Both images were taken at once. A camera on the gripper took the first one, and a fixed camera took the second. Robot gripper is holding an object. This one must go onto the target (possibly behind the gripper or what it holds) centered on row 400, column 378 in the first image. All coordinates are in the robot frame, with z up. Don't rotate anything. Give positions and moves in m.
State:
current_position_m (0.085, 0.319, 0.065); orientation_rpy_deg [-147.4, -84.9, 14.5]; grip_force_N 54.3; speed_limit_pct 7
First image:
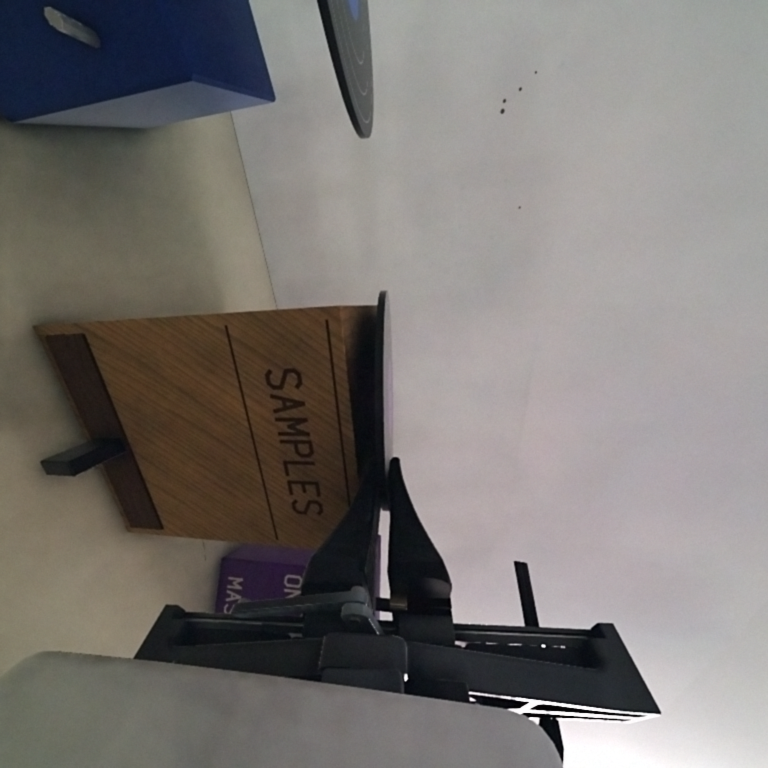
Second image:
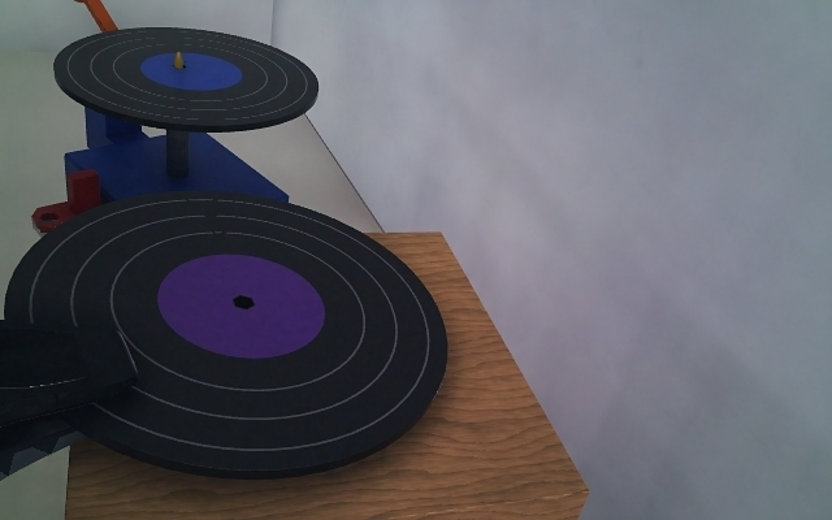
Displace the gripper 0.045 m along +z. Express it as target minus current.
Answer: (0.000, 0.000, 0.045)
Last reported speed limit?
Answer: 7%
